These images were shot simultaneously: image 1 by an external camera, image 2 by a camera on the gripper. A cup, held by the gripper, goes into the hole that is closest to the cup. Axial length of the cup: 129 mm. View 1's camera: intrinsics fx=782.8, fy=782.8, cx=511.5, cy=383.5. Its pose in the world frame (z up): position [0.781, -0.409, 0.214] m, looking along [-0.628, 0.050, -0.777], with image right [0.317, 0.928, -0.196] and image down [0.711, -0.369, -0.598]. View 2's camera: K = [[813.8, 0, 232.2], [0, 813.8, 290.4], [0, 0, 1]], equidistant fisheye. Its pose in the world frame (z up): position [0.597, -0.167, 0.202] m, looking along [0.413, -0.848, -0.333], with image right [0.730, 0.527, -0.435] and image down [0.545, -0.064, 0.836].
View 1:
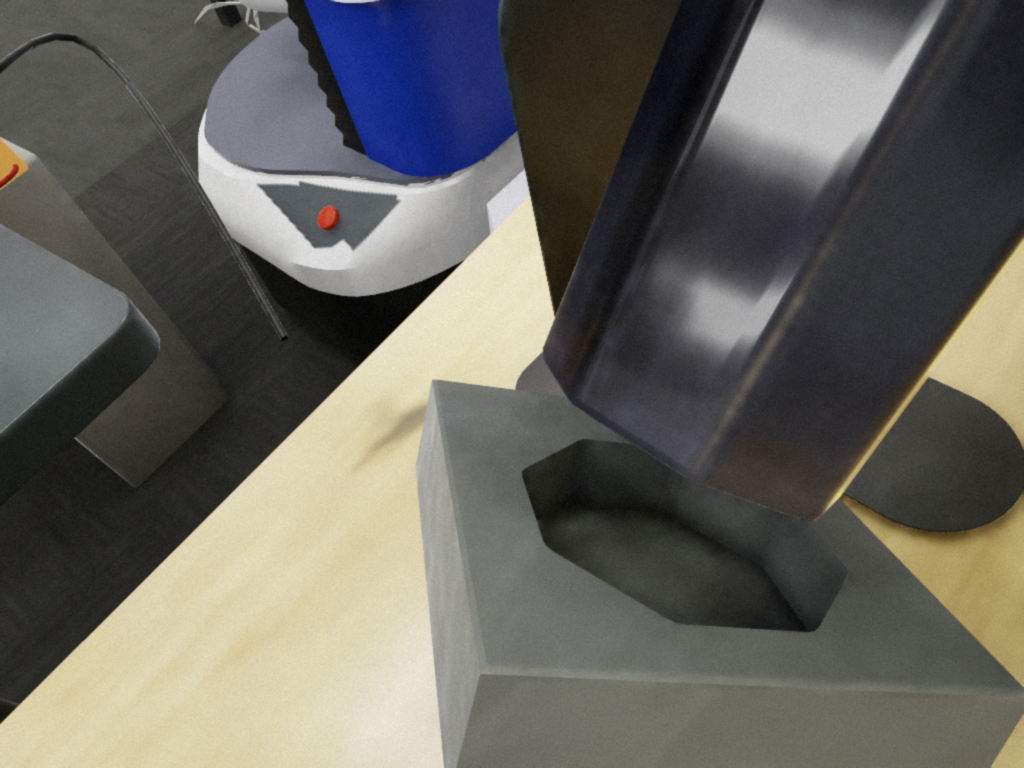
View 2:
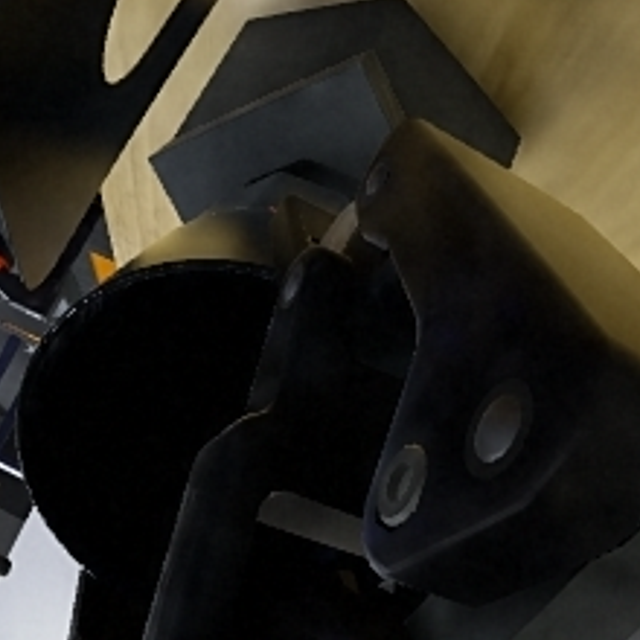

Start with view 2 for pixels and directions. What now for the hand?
Swing the cup's rear end 10° left and 9° down in the image, pivoting on its leading end. Shift the cup 4.4 mm right and 1.2 mm down in the image. Then push it straight in.
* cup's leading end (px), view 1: (684, 429)
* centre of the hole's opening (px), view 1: (680, 520)
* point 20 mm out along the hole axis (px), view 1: (715, 420)
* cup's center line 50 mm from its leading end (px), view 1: (836, 153)
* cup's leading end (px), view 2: (286, 256)
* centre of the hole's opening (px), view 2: (311, 242)
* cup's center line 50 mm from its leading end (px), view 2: (268, 312)
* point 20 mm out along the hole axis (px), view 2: (296, 267)
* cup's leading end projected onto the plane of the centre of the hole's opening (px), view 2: (298, 237)
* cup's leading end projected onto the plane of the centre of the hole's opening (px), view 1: (657, 508)
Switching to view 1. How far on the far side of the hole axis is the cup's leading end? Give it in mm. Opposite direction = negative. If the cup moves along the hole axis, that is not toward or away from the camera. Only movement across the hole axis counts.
1.2
